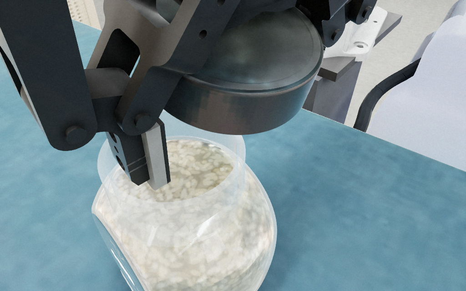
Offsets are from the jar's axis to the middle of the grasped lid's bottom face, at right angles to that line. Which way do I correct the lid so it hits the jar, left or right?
left

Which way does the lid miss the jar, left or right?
right

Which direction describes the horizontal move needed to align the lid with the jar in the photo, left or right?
Left

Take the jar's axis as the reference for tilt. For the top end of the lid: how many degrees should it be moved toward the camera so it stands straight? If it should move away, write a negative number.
-11°

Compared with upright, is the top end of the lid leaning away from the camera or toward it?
toward

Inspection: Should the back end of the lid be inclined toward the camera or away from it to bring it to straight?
The back end should be inclined 11° away from the camera.

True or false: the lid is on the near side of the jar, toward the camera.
False

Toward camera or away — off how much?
13 mm away from the camera.

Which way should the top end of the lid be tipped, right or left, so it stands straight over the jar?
It should be tipped left.

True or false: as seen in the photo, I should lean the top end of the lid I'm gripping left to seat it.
True
